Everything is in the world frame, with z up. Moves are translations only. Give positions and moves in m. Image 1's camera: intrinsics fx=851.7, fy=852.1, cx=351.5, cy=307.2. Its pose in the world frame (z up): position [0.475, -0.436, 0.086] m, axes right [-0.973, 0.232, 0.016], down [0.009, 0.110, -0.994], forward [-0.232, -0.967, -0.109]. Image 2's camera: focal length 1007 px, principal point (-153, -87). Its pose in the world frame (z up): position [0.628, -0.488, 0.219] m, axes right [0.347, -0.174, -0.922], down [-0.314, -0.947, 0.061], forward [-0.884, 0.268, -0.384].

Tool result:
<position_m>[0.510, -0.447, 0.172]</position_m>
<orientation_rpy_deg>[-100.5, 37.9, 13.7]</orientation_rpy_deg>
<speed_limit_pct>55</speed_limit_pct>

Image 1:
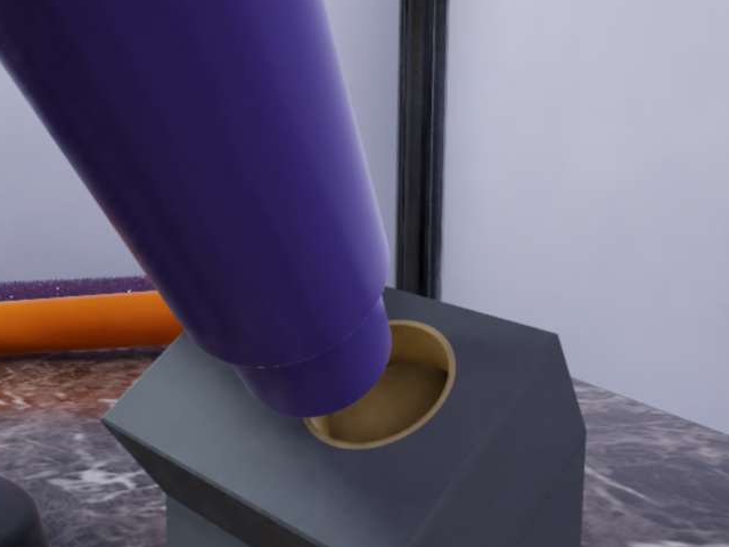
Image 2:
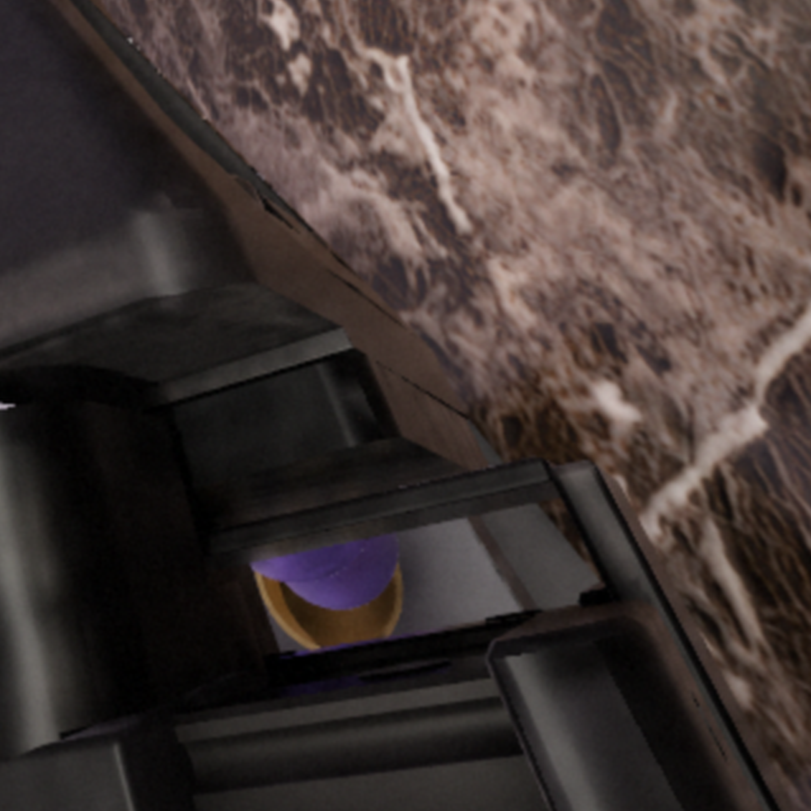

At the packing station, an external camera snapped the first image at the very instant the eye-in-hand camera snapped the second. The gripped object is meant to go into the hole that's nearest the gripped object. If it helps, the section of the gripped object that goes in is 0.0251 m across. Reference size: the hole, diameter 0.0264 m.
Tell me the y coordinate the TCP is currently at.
-0.447 m
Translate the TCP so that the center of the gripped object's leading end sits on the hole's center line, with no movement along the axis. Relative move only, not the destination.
[-0.005, -0.003, 0.005]
